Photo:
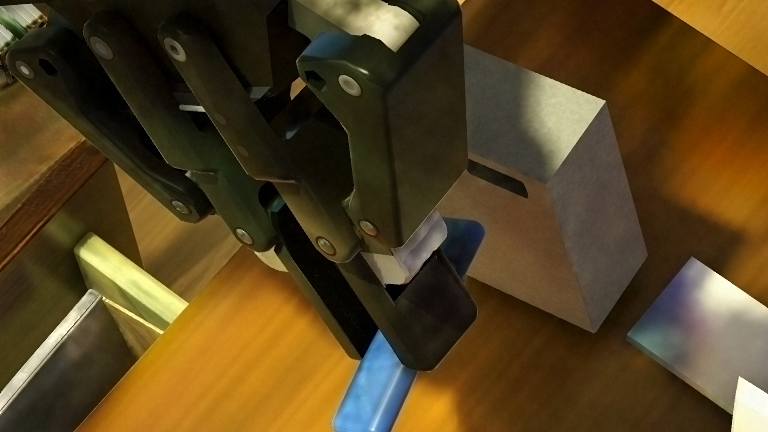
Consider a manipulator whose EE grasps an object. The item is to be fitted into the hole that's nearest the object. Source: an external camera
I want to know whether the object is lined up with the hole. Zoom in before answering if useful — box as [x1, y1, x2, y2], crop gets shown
[260, 22, 670, 432]
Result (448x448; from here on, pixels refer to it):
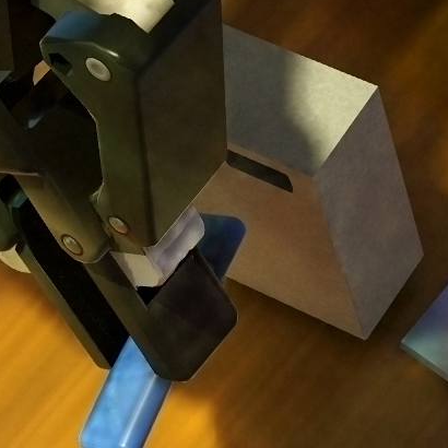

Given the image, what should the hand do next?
Tilt the object's tail end 9 deg left and 5 deg toward the camera, pivoting on its leading end. Roll it 27 deg clockwise, as seen from its tail end. Then slide it straight in.

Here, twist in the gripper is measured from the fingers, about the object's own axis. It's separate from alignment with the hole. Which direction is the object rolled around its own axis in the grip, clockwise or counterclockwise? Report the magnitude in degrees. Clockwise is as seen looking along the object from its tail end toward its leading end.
Counterclockwise, 4 deg

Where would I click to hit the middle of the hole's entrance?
(256, 169)

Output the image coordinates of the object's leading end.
(220, 216)

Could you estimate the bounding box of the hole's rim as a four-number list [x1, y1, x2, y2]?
[219, 145, 295, 194]

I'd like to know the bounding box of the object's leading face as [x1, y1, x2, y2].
[192, 208, 249, 225]

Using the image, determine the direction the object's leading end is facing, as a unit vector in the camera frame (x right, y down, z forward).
[0.44, -0.86, 0.26]

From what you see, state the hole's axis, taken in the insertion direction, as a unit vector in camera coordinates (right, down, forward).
[0.56, -0.75, 0.35]

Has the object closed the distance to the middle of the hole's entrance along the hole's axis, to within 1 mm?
No

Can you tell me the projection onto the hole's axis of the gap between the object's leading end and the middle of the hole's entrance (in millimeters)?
13.6 mm

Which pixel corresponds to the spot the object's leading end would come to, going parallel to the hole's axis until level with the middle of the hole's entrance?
(255, 169)

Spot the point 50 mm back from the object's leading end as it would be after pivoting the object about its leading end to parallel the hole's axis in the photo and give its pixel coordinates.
(88, 399)
